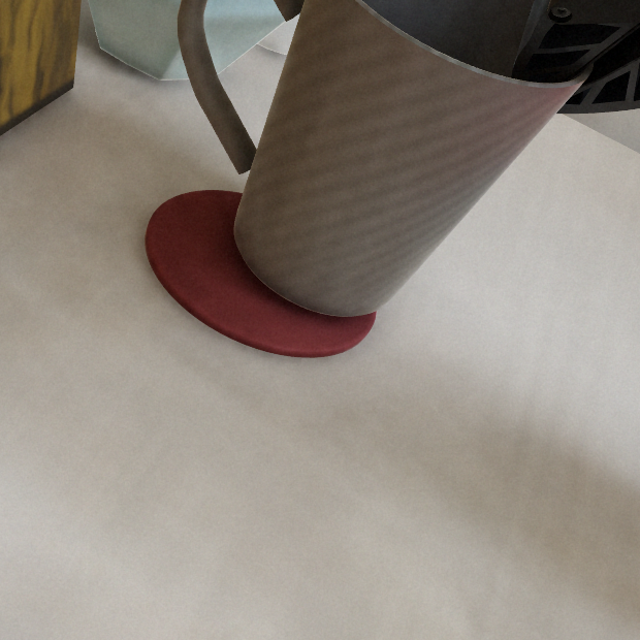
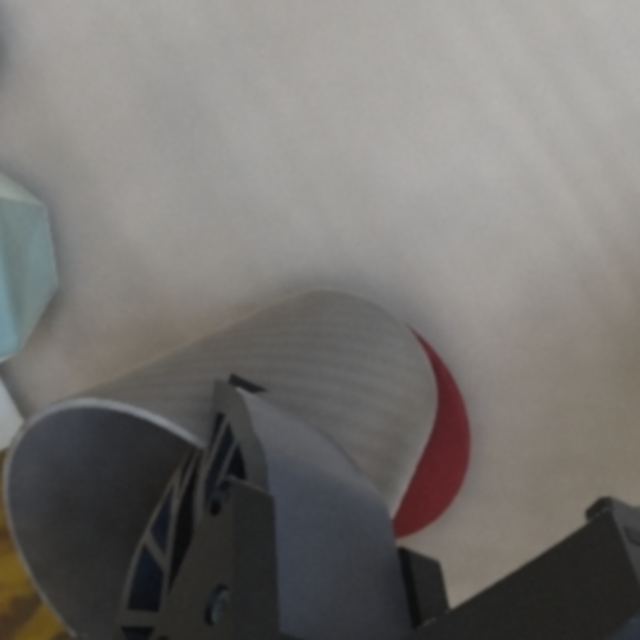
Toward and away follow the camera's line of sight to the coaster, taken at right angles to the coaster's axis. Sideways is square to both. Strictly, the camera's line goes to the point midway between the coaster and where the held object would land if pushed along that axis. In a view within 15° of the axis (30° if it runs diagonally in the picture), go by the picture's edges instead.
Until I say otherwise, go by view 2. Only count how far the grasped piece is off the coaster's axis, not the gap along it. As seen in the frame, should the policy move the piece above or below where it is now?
Below

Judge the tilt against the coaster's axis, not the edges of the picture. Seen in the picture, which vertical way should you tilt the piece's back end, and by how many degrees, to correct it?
Up, 3°

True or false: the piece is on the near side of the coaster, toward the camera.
True
